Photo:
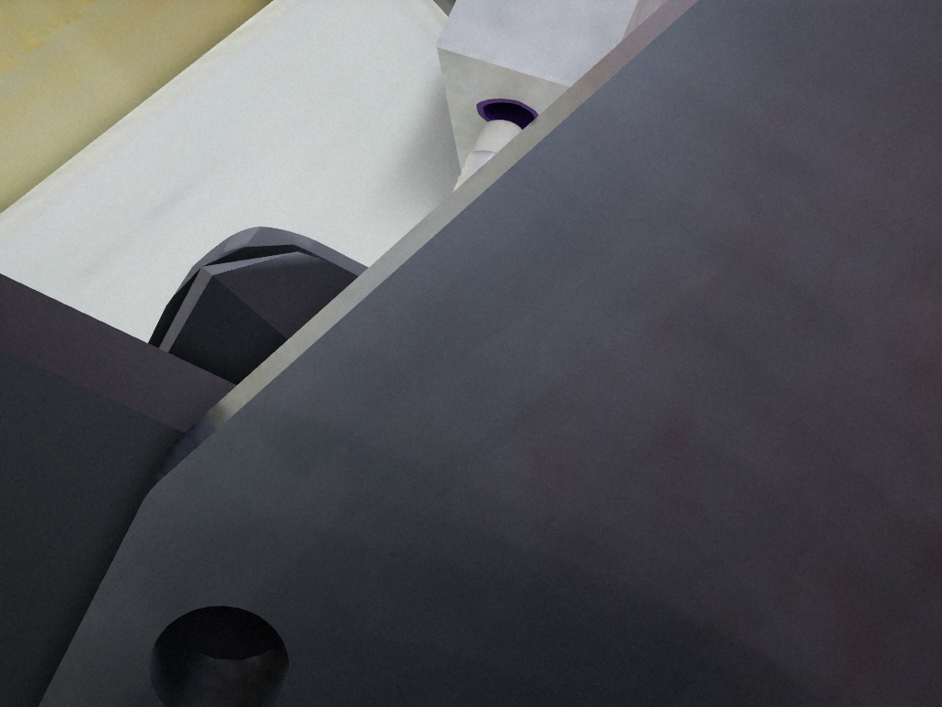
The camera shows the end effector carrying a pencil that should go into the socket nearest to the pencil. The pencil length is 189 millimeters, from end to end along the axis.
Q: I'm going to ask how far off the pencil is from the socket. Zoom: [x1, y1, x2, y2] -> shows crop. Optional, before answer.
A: [460, 50, 580, 170]
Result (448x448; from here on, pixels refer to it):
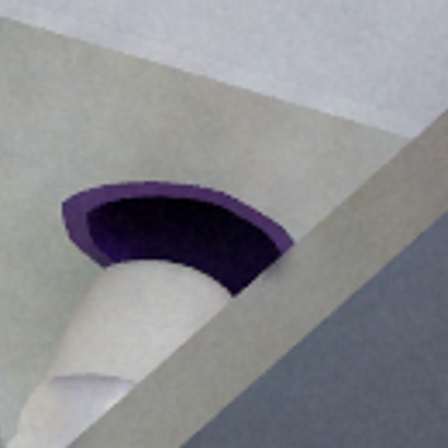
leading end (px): (178, 299)
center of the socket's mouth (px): (196, 258)
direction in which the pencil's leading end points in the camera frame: [0.37, -0.88, 0.29]
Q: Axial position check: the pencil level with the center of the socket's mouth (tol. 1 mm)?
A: yes
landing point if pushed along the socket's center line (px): (183, 287)
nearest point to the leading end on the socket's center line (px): (191, 270)
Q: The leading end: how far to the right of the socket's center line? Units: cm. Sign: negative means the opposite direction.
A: 0.0
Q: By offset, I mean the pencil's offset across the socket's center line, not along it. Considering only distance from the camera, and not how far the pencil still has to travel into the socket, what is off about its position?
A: It is too far from the camera
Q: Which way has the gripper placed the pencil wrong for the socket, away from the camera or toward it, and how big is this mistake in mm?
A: Away from the camera, 3 mm.
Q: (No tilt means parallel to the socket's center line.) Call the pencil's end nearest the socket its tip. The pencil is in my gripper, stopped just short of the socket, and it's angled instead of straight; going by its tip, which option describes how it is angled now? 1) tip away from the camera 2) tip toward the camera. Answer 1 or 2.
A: 1
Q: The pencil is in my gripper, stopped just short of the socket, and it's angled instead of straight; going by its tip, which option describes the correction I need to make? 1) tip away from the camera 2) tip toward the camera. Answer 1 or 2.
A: 2
